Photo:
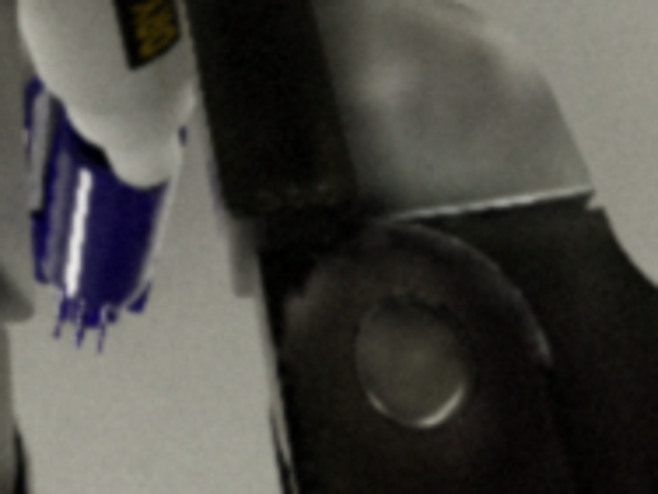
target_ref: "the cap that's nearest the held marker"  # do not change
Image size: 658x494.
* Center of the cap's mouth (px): (121, 123)
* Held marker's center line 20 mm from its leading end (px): (128, 86)
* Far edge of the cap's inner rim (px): (131, 79)
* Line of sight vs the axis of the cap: 37°
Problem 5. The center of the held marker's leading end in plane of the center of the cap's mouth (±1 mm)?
No
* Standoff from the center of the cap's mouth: 8.4 mm
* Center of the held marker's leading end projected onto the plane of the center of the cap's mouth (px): (142, 233)
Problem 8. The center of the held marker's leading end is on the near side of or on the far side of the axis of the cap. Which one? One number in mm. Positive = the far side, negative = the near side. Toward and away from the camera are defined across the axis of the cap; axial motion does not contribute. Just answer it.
-13.1
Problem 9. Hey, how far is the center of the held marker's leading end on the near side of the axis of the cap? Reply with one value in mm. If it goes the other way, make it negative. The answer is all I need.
13.1
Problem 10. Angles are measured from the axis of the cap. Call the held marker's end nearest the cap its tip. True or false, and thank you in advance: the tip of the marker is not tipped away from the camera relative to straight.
False
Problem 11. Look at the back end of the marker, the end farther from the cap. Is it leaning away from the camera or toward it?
Toward it
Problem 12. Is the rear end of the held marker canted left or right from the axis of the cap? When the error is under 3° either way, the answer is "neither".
Left
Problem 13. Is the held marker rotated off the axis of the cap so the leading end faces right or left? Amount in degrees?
12° right
